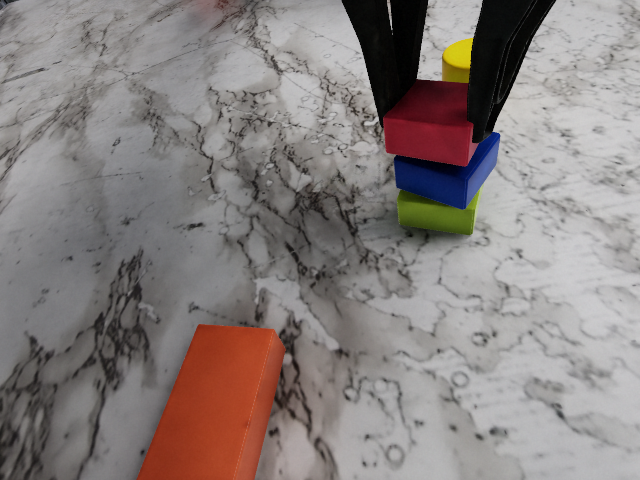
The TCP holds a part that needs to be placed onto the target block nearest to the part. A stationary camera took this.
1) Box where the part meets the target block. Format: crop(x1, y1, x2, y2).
crop(340, 0, 560, 220)
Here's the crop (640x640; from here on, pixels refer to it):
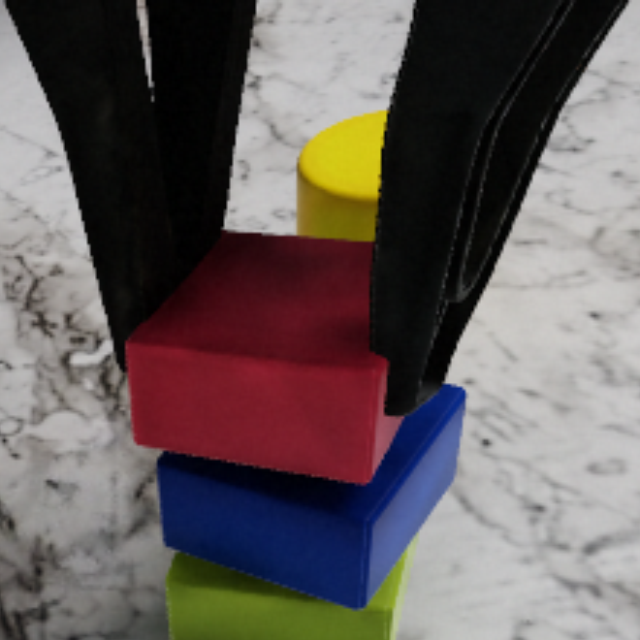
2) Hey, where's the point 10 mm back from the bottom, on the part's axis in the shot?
(287, 332)
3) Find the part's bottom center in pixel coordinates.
(285, 401)
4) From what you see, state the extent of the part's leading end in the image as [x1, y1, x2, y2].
[130, 330, 438, 488]
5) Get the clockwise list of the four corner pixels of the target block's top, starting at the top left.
(259, 337), (473, 384), (370, 526), (149, 461)
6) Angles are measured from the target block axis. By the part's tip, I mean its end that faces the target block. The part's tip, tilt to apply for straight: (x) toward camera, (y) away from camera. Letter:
y
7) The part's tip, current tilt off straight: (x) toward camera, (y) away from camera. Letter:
x
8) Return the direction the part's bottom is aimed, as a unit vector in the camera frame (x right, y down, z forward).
[0.18, 0.69, 0.70]
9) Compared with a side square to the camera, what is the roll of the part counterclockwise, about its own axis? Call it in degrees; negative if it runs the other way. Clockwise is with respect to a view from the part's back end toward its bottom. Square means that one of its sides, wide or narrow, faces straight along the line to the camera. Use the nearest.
-19
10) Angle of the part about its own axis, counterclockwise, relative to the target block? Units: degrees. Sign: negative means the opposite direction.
+8
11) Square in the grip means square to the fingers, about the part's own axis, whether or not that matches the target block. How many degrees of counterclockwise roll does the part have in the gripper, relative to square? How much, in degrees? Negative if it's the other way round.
+1
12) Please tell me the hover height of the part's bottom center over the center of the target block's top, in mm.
3
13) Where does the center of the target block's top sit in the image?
(309, 423)
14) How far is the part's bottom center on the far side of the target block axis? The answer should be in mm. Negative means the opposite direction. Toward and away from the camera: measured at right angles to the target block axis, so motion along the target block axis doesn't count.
+1
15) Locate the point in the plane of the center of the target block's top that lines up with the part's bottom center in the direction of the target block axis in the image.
(285, 419)
